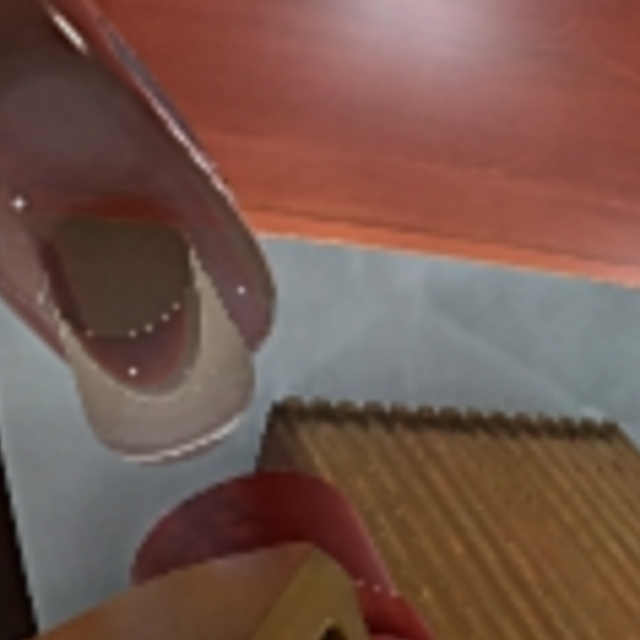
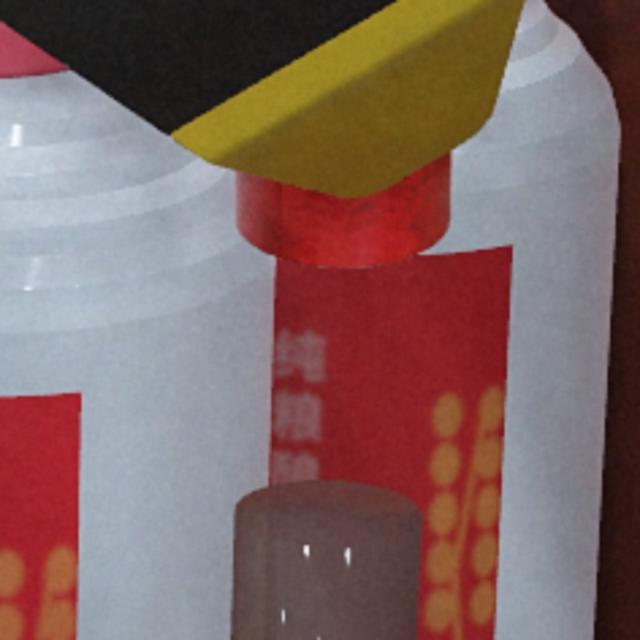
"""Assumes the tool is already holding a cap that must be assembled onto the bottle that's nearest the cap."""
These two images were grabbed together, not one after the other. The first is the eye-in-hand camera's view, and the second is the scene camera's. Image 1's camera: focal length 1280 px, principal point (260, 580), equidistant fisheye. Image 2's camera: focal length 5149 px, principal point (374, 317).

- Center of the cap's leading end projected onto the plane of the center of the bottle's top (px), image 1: (172, 387)
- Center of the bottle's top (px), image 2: (328, 513)
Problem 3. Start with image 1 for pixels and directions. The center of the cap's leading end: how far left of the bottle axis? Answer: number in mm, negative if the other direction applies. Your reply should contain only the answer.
-0.3
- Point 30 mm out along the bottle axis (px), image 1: (244, 564)
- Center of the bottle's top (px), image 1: (170, 391)
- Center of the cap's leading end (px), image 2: (342, 224)
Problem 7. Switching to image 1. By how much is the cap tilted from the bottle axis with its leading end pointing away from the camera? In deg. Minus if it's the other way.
-8
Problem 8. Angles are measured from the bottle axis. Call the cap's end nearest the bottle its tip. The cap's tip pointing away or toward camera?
toward
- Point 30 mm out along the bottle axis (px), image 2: (338, 221)
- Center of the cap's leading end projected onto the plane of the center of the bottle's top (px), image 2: (332, 512)
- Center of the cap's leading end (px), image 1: (245, 558)
